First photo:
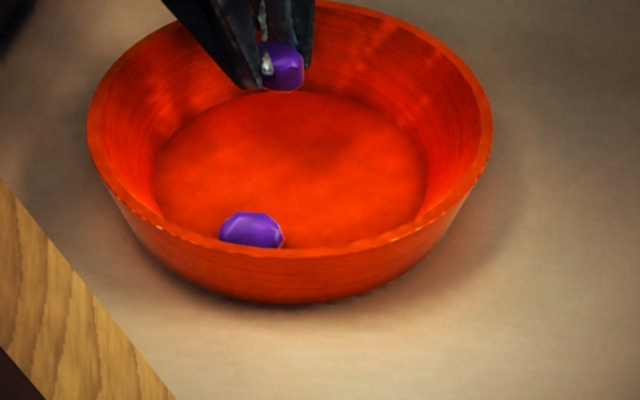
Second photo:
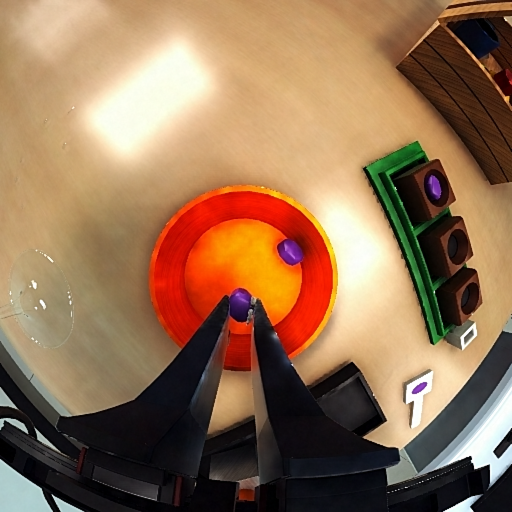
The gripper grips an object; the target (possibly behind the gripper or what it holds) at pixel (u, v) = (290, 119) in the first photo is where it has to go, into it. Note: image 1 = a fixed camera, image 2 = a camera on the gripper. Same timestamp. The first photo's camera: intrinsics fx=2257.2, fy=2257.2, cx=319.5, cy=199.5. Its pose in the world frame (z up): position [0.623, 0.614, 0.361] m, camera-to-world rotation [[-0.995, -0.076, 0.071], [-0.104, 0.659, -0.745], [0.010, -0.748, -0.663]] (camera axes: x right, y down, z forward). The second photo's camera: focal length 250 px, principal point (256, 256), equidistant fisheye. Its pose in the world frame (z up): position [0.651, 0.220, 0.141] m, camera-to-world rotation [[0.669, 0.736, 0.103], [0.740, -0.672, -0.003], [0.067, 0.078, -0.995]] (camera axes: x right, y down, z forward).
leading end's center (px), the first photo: (276, 83)
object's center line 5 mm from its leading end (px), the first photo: (275, 64)
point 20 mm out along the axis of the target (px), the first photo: (290, 52)
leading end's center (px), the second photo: (241, 301)
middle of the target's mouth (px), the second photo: (244, 284)
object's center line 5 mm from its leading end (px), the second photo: (240, 305)
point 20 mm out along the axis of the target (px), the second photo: (245, 294)
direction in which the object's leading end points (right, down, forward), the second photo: [0.02, -0.22, 0.98]
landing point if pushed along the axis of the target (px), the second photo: (241, 298)
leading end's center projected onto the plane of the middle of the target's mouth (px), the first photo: (276, 103)

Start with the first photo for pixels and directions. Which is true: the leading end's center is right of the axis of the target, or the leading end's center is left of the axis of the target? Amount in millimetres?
left, 3.3 mm

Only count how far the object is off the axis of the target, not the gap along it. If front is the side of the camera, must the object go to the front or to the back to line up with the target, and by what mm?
To the front, 5.8 mm.

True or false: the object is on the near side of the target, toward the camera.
False

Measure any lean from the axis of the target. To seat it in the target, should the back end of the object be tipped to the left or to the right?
right

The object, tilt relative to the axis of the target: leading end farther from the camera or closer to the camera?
closer

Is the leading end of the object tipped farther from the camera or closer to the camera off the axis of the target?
closer

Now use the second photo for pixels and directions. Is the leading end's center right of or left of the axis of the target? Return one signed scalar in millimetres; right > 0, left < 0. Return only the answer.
-1.3

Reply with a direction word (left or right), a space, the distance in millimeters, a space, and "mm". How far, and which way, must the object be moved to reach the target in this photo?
right 1.3 mm

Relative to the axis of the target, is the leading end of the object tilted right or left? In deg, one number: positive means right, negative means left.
5

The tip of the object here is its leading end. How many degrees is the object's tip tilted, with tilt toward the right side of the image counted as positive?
5°

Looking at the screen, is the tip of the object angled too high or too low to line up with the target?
Too high
